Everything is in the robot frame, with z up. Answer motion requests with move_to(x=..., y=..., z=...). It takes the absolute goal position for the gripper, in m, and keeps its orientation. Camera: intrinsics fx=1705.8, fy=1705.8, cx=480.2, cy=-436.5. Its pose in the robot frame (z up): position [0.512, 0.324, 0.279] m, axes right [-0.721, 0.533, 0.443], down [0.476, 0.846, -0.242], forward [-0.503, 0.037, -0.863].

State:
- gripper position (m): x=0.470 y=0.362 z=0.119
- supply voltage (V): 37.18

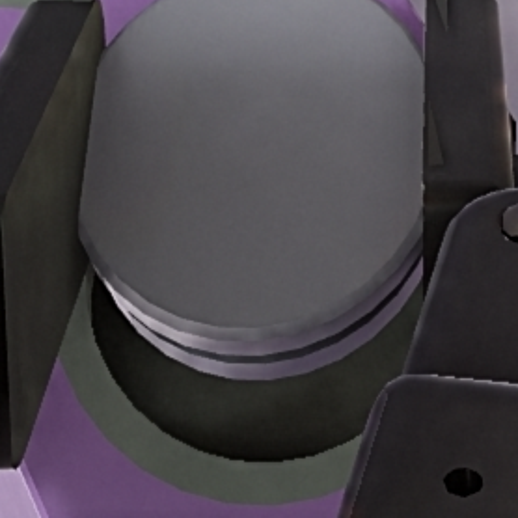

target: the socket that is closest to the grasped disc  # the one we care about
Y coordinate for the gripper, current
0.362 m
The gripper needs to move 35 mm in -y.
move_to(x=0.470, y=0.327, z=0.119)
